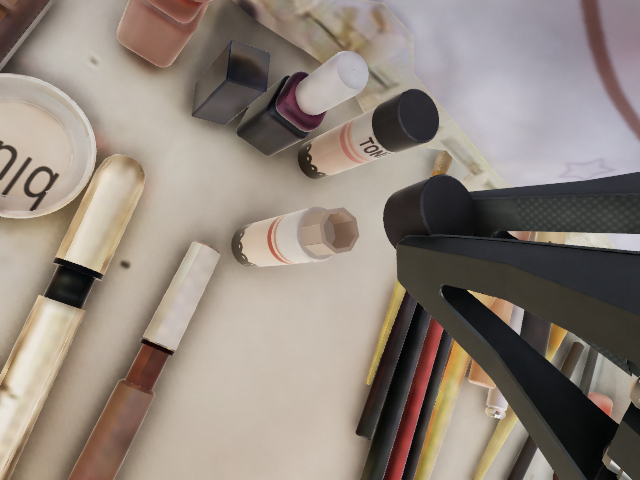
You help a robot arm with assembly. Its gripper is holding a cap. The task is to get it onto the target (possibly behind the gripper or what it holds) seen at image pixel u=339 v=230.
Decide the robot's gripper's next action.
Tilt the cap's rear end 6 deg down in the image, pivoting on its leading end. Move the cap 1.5 mm up in the image and 5.3 mm toward the camera. Then guide it straight on.
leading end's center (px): (409, 223)
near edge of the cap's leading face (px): (382, 228)
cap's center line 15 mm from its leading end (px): (448, 211)
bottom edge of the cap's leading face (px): (418, 258)
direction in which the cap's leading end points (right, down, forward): [-0.50, 0.18, 0.85]
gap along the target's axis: 27.5 mm
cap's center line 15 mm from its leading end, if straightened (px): (448, 217)
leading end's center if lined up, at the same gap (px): (394, 220)
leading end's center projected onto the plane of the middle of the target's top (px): (354, 232)
